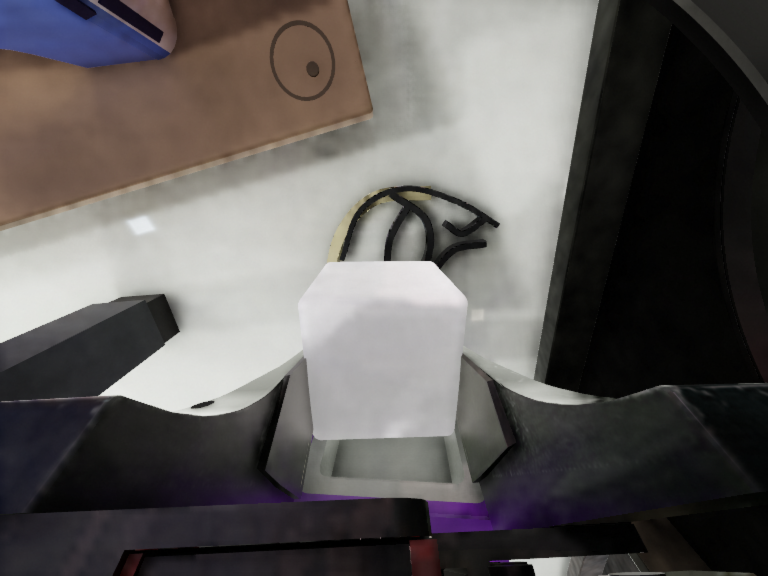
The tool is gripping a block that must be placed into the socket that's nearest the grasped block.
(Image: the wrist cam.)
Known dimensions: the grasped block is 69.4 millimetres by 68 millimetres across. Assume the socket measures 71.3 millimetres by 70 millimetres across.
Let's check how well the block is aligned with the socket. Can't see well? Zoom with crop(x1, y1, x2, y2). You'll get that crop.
crop(220, 230, 530, 540)
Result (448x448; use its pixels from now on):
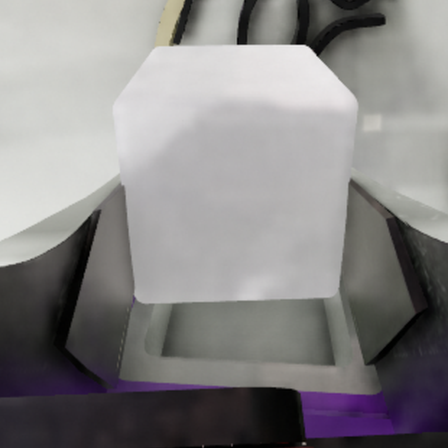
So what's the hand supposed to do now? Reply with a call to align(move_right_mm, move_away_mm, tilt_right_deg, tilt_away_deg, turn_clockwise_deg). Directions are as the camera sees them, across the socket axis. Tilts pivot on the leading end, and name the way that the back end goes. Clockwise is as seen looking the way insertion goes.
align(6.3, -5.7, 0, -3, 5)
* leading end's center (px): [234, 235]
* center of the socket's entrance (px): [249, 273]
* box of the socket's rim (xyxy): [140, 213, 356, 367]
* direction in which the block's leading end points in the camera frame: [0.00, 0.95, 0.32]
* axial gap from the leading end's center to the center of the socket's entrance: 14.5 mm
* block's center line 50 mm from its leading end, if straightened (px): [234, 129]
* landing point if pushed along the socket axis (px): [234, 262]
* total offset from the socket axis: 8.4 mm
